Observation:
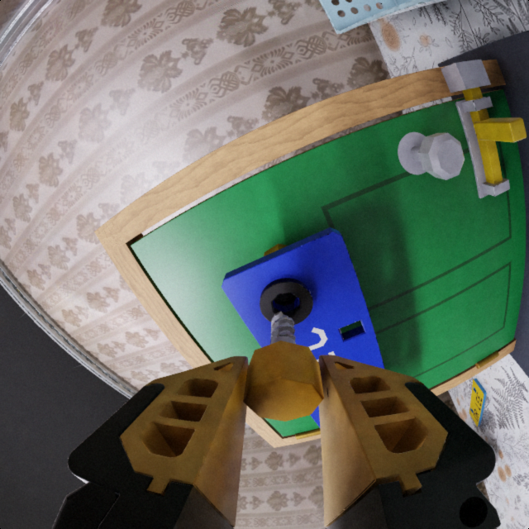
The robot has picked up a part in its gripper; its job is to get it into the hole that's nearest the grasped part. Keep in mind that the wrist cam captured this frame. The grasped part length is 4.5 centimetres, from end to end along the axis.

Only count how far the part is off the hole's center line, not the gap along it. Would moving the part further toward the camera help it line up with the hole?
Yes

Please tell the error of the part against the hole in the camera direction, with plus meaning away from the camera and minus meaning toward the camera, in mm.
+5.8 mm

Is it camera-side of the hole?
No.

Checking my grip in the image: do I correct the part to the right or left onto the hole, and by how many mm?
Right, 1.9 mm
